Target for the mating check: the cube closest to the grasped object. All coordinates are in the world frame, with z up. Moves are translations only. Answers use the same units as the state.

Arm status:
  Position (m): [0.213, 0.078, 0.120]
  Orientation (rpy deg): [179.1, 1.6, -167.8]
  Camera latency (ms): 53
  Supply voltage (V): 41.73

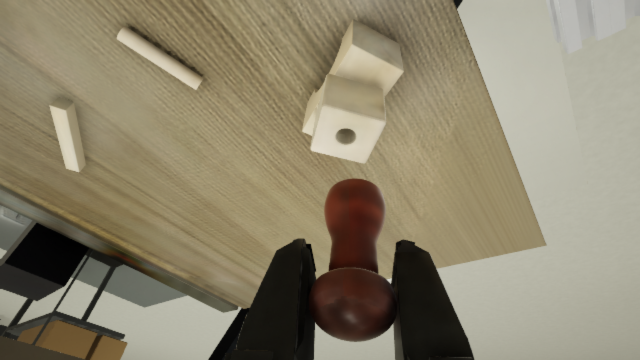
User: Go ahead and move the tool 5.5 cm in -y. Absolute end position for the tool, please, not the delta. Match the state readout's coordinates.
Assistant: [0.213, 0.023, 0.120]

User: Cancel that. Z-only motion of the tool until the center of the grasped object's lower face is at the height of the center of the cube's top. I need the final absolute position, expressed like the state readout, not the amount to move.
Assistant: [0.213, 0.078, 0.087]
